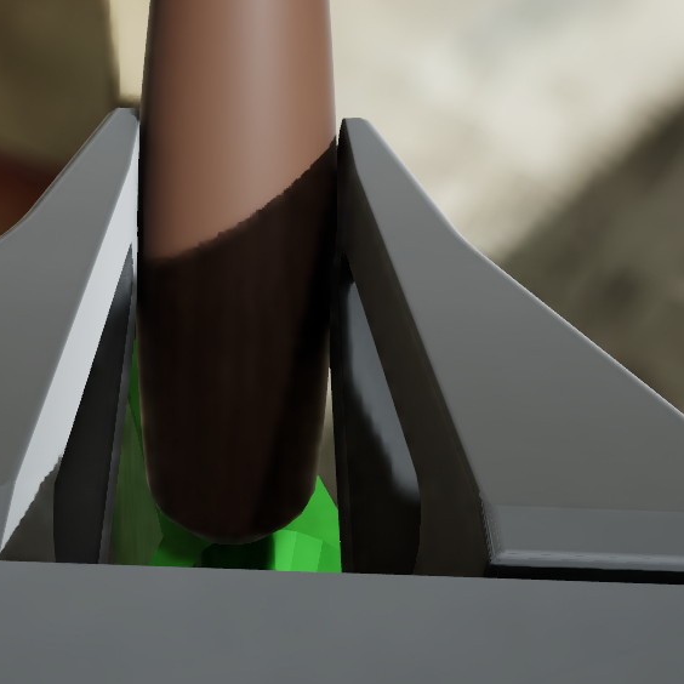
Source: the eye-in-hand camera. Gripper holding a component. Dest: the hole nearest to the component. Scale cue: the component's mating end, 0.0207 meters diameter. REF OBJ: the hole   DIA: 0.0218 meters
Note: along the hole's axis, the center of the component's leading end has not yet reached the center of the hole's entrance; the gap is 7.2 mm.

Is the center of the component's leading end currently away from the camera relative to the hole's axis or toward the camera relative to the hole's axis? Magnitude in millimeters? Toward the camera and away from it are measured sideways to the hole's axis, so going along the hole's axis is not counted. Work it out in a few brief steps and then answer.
Leading end at x=230, y=513, hole at x=281, y=588
Gap along the axis ≈ 7.2 mm
Pushed straight in, it lands at x=224, y=559
Its miss has a component of 18.8 px away from the camera
Scale that way ≈ 5.51 px/mm
Offset = 18.8 / 5.51 = 3.4 mm
=> away, 3.4 mm
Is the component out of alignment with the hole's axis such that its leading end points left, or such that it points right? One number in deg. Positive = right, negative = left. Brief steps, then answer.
Leading end at x=230, y=513
50 mm back along its center line: x=238, y=125
If it were straight, that would be at x=287, y=133
The difference has a component of 49.9 px left
At about 9.67 px/mm, that's 49.9 / 9.67 = 5.2 mm
Its tail end leans asin(5.2 / 50) = 6° that way, so its leading end points right
=> 6
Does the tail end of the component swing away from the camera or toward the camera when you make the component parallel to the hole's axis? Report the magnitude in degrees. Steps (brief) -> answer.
If it were straight, the component would be seen about 51° from end-on
It's seen about 52° from end-on
Its tail end leans 52 - 51 = 1° away from the camera, so its leading end points toward the camera
=> toward, 1°
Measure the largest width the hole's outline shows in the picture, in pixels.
183 px
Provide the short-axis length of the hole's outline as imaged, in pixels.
123 px
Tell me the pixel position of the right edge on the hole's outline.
x=372, y=603
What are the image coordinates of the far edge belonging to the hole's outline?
x=289, y=529
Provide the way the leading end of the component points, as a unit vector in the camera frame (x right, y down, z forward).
[-0.02, 0.88, 0.47]
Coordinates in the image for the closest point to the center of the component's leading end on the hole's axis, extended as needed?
x=289, y=541
